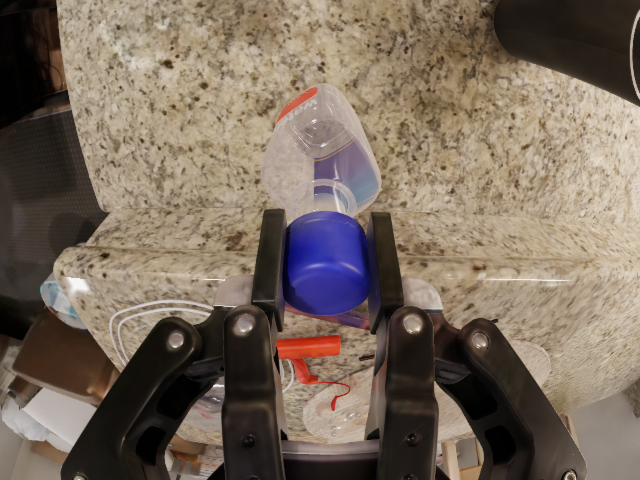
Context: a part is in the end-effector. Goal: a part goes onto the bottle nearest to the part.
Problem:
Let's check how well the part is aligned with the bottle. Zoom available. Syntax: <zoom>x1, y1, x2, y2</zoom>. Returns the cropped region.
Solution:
<zoom>190, 140, 410, 360</zoom>
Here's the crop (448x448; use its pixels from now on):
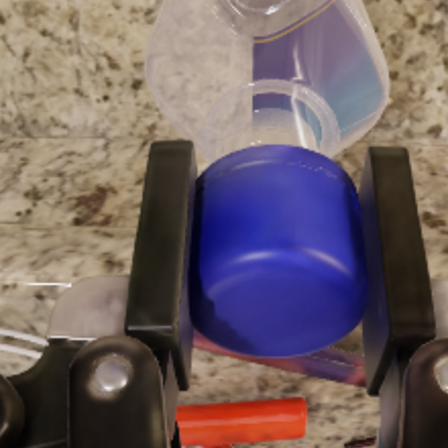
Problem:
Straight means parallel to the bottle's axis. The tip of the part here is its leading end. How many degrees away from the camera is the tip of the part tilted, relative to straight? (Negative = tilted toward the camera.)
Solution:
-8.1°
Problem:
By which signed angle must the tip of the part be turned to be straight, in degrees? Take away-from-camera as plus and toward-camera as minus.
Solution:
+8.1°
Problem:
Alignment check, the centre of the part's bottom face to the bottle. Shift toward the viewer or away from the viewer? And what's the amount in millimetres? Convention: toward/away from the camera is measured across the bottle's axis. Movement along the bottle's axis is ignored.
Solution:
Away, 11.5 mm
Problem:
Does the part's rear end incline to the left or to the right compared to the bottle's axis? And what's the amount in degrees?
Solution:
Right, 0.1°
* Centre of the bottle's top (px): x=272, y=188
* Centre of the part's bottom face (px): x=273, y=208
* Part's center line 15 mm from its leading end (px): x=275, y=274
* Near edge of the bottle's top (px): x=270, y=138
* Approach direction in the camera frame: [-0.01, -0.61, 0.79]
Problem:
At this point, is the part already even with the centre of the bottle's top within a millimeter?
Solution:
No
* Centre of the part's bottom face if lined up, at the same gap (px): x=273, y=255
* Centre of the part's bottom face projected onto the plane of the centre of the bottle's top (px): x=271, y=143
